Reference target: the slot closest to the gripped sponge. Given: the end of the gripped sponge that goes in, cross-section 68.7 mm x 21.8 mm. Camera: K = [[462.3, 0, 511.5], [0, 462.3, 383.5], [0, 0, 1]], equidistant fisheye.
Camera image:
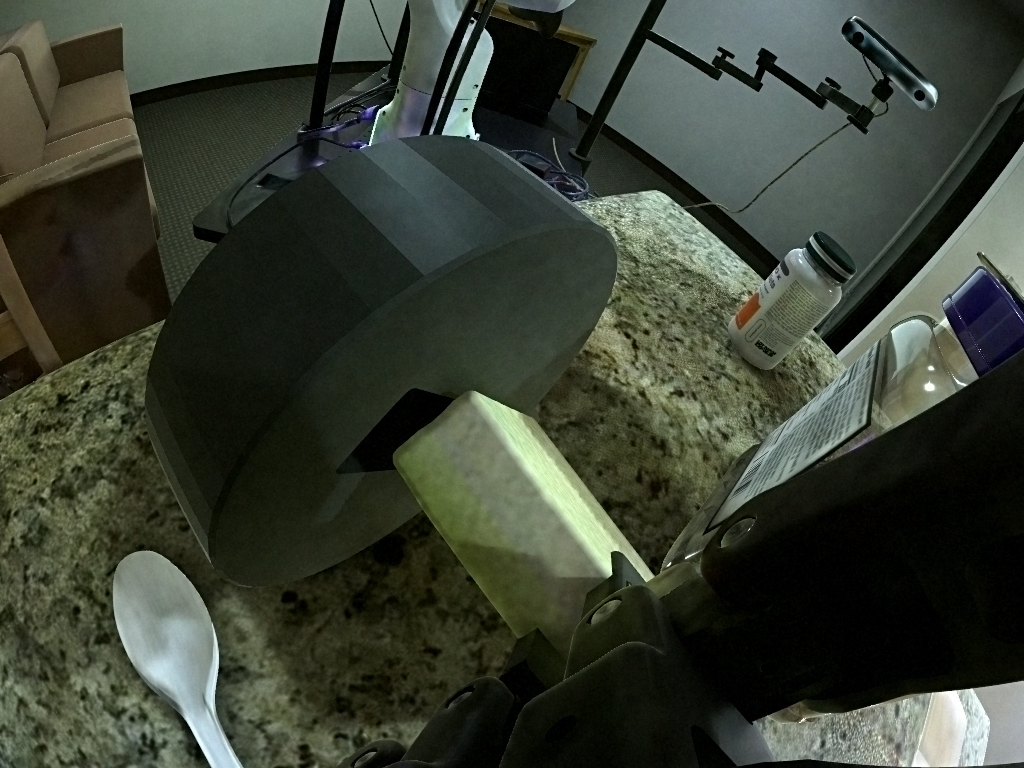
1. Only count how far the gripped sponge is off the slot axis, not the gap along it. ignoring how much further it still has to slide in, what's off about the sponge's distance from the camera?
it's too far
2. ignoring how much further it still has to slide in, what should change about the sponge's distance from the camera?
make it closer
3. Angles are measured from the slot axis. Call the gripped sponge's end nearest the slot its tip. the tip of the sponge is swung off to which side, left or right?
right
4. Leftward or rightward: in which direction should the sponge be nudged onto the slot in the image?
Leftward
